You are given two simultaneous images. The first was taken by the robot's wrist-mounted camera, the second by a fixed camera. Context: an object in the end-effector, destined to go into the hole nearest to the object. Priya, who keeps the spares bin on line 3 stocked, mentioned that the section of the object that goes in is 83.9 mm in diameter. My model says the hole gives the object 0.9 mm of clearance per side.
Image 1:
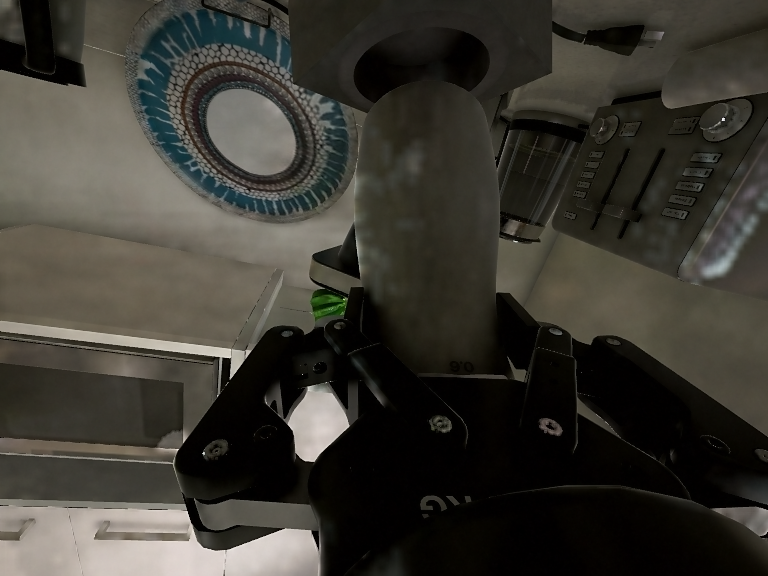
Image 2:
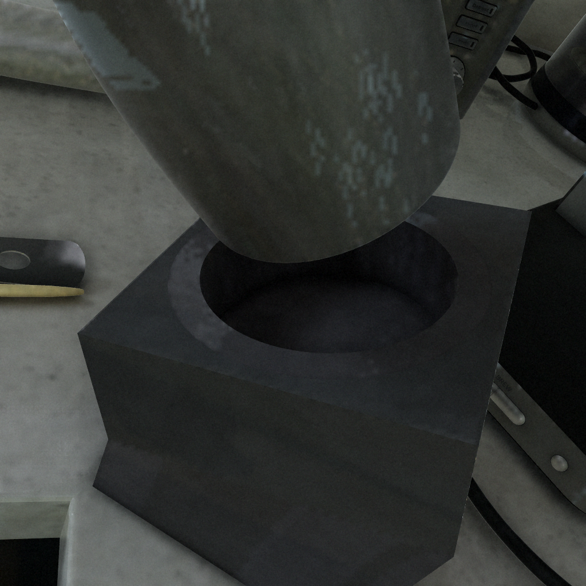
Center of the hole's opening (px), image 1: [419, 77]
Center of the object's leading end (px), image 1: [422, 135]
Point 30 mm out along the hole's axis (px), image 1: [421, 125]
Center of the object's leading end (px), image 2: [328, 167]
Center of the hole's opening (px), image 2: [327, 268]
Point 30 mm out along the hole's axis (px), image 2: [328, 187]
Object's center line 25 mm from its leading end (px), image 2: [298, 99]
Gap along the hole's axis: 36.4 mm
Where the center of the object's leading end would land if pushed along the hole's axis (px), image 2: [327, 267]
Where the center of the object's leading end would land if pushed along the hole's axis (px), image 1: [420, 77]
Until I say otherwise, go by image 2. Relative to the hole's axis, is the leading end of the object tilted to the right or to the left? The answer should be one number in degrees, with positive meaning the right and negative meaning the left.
20
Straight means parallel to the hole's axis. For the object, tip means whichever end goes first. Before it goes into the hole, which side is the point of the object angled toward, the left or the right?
It's angled toward the right.
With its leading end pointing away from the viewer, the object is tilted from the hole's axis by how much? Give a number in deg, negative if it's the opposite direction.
14
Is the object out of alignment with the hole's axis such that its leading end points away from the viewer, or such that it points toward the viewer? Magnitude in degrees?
Away, 14 degrees
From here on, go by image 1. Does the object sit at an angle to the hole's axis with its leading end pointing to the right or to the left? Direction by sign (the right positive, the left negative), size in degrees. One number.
0
